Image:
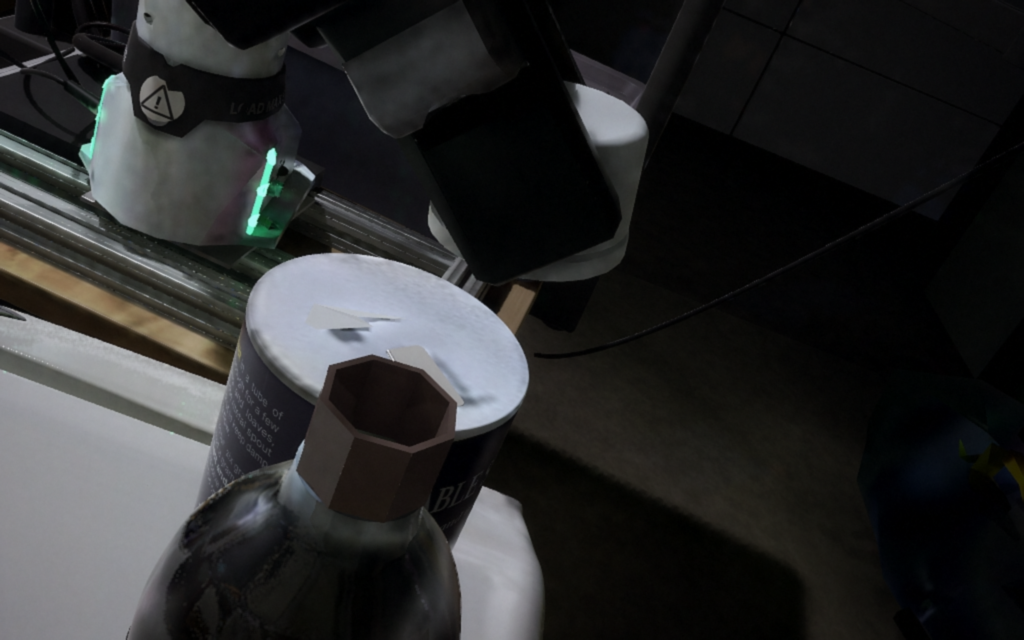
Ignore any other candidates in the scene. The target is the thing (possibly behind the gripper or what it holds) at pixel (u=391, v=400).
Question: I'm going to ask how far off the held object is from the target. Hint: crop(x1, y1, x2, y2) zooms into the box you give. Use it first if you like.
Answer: crop(150, 90, 650, 590)
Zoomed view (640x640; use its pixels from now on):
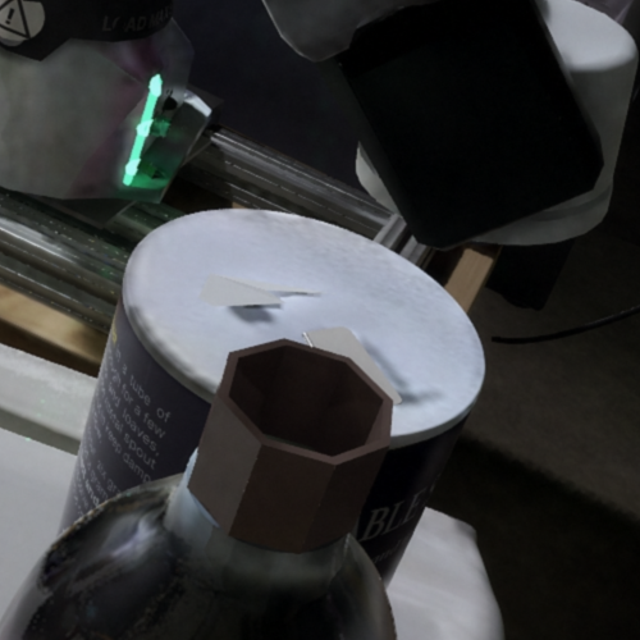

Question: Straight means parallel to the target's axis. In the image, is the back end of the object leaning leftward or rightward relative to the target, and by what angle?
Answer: Leftward, 12°

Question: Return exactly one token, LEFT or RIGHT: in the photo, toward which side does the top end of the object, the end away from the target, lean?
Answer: LEFT
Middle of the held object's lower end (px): (482, 182)
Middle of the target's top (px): (309, 397)
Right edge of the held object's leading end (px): (607, 208)
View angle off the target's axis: 53°
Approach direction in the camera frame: [-0.35, 0.80, 0.49]
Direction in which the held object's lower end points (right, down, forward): [-0.15, 0.84, 0.51]
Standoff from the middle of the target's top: 0.0389 m
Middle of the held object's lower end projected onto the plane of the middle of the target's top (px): (380, 421)
